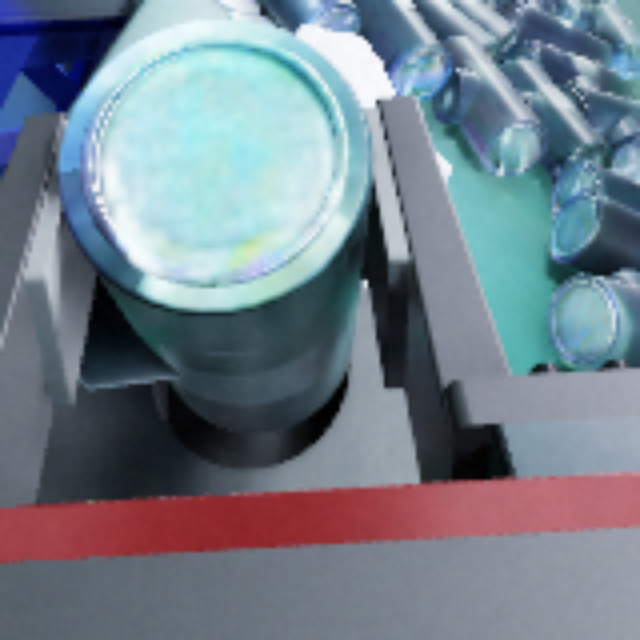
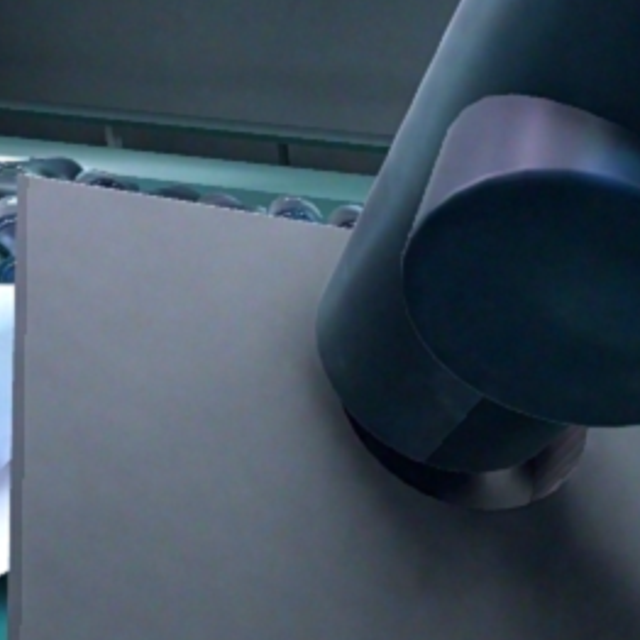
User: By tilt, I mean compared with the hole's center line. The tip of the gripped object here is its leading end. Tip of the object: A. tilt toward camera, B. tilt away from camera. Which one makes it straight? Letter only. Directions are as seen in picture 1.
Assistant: A

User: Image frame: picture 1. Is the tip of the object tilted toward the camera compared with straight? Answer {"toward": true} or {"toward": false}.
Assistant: {"toward": false}

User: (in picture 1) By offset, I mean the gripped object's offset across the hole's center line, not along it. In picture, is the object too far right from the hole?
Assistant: Yes

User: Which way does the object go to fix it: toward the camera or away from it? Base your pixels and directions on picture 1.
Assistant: Toward the camera, 5.8 mm.

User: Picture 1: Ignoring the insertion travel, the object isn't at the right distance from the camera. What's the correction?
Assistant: Bring it closer to the camera.
